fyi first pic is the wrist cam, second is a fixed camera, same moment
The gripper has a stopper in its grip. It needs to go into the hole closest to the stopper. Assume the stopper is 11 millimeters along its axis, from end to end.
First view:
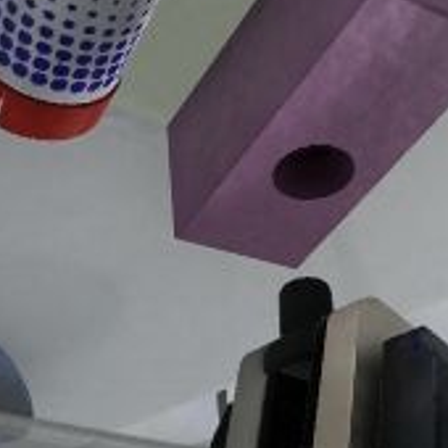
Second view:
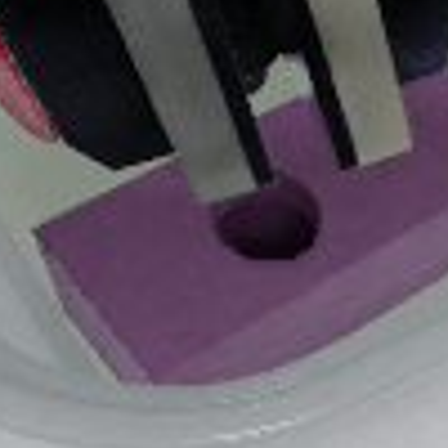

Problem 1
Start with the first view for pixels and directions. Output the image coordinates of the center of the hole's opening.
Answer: (313, 173)
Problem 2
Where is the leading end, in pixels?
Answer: (304, 287)
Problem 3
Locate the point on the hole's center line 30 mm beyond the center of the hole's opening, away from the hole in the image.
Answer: (354, 374)
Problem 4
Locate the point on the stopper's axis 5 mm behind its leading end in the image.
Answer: (307, 326)
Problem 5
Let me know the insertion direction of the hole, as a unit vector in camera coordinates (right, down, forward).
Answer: [-0.16, -0.72, 0.67]
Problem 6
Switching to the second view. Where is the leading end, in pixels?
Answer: (233, 73)
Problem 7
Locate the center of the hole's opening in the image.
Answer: (265, 215)
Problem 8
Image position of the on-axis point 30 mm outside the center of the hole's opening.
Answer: (263, 58)
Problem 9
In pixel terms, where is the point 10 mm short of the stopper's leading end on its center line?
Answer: (219, 14)
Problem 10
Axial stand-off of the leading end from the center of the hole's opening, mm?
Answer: 19.9 mm
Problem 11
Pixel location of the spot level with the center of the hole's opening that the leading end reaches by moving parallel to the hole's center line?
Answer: (239, 175)
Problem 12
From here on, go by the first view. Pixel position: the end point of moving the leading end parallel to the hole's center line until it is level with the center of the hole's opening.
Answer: (281, 160)
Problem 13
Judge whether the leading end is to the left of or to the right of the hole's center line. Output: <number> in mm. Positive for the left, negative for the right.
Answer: 3.8
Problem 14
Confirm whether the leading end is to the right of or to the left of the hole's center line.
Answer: Left
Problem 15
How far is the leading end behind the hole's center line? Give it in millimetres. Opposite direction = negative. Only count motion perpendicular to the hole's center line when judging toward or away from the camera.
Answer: -3.7
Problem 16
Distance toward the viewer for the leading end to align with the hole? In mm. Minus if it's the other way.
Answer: -3.7
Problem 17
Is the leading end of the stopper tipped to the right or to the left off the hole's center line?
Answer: Right
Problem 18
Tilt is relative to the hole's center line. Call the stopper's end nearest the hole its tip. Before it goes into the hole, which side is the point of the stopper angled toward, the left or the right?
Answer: It's angled toward the right.
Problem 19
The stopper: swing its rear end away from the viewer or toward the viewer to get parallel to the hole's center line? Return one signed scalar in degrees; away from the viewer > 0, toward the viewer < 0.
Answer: -4
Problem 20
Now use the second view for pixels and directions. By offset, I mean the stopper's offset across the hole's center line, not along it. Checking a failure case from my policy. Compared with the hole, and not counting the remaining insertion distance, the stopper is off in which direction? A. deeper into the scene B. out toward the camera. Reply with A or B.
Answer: A
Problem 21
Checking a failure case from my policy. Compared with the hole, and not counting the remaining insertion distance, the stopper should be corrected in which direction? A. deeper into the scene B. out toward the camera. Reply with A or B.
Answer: B
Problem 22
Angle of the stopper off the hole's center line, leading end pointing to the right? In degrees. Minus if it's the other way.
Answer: 5
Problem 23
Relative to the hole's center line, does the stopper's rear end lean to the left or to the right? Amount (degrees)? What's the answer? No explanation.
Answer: 5° left
